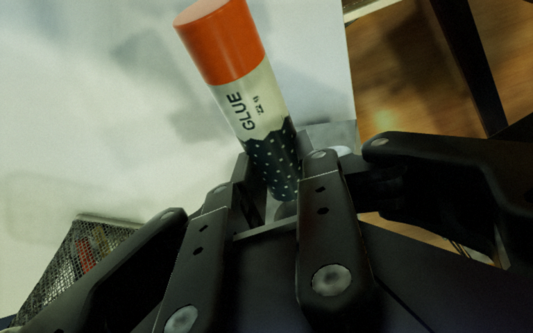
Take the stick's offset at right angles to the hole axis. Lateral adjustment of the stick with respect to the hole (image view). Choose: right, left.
Left

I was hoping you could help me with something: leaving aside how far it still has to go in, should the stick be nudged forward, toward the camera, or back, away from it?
forward

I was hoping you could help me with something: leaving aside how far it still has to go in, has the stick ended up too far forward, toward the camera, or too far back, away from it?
back

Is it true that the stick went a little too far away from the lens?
Yes
